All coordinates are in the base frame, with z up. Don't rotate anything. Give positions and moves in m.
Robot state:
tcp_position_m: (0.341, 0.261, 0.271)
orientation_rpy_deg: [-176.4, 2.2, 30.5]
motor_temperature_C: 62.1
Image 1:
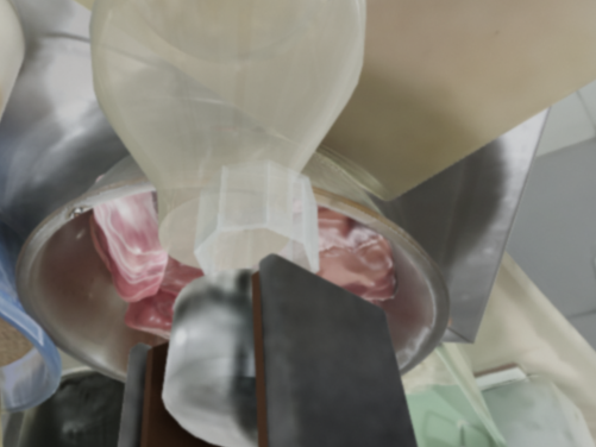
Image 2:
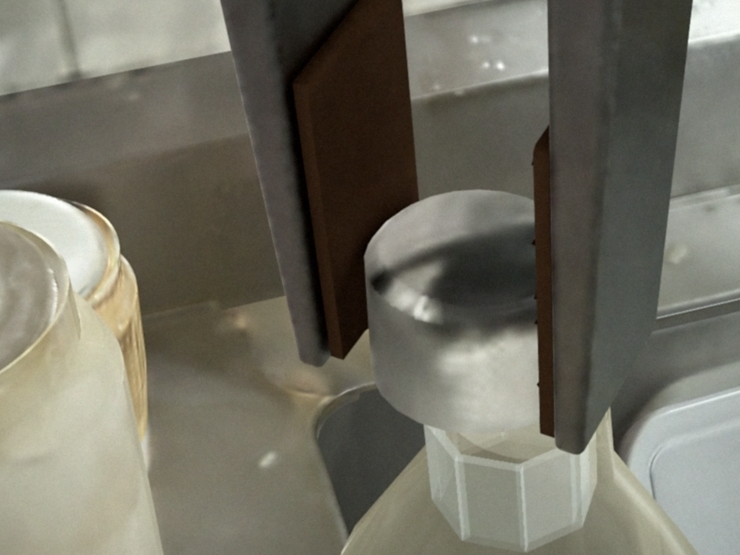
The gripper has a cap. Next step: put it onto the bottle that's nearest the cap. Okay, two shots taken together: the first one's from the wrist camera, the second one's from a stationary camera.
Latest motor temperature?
62.1 C
